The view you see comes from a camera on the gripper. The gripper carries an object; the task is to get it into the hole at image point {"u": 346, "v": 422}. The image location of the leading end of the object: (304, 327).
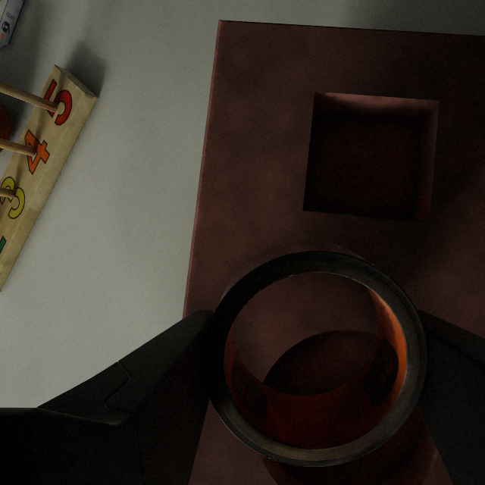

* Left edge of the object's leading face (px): (216, 327)
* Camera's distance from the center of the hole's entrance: 13.8 cm
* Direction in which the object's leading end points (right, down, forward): [0.05, -0.10, 0.99]
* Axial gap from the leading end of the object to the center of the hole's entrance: 11.5 mm
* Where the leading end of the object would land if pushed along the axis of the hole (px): (302, 323)
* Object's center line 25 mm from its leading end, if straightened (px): (311, 338)

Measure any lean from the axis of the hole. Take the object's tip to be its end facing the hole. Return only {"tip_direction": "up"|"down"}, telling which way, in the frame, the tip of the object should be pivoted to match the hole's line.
{"tip_direction": "down"}

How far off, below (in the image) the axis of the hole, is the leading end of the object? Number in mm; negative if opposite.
-27.3

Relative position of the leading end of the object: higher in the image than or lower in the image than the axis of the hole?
Higher

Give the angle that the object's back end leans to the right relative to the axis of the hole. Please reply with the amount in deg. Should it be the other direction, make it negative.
+1.9

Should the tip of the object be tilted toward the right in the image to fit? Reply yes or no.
yes
